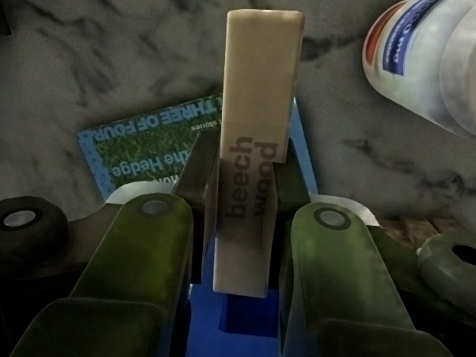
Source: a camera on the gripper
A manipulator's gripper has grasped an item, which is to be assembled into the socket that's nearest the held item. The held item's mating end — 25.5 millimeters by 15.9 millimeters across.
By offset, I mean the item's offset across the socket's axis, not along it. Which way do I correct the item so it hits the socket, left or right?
right

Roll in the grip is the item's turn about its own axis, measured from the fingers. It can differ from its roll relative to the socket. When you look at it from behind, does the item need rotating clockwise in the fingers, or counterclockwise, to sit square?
counterclockwise

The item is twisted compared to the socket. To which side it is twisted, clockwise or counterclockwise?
Clockwise

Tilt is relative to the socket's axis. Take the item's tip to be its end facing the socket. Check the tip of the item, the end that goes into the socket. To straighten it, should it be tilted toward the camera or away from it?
Toward the camera

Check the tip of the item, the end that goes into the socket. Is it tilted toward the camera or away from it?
Away from it

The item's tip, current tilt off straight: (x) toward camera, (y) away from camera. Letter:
y
